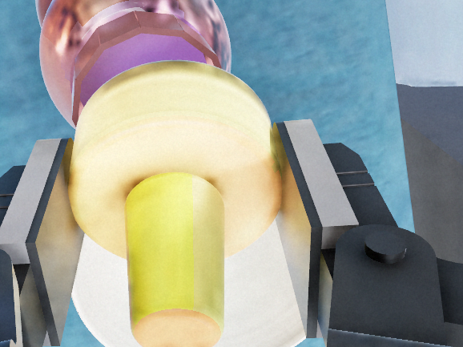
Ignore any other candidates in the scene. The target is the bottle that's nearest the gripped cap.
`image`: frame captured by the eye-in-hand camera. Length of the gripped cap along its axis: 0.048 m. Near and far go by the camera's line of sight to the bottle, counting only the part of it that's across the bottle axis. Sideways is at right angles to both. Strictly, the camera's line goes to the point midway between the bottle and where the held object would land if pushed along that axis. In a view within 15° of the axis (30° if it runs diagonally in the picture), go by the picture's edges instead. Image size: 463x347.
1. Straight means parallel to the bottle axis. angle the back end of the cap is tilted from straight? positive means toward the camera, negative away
-13°
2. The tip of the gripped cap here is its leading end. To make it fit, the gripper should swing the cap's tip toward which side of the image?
Left
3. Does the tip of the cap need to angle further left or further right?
Further left
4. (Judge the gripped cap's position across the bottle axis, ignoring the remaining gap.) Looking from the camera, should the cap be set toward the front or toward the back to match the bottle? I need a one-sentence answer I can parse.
It should be set toward the front.
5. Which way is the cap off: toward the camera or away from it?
Away from the camera, 5 mm.
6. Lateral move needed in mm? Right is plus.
-2 mm
